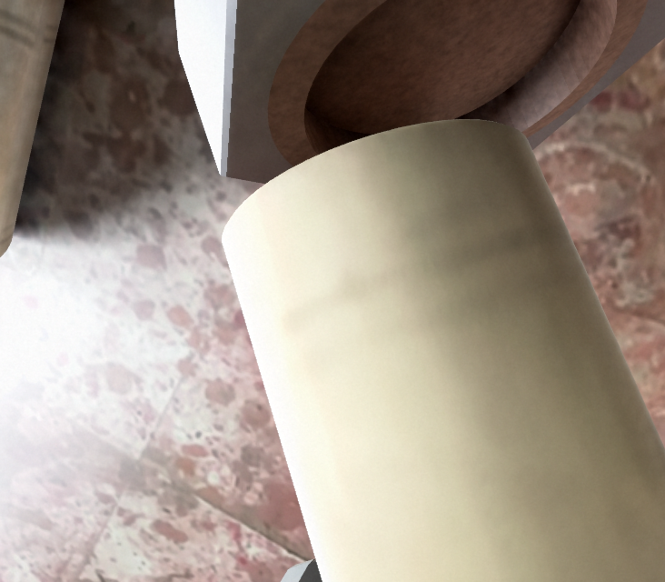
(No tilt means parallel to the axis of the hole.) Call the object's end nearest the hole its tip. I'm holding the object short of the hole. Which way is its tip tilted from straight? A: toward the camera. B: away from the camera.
A
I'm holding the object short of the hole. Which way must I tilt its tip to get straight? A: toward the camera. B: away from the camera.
B
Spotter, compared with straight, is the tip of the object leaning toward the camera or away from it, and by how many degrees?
Toward the camera, 1.6°
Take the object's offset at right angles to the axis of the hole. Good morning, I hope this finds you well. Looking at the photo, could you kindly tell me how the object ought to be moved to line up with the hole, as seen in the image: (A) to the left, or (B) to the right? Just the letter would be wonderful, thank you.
B
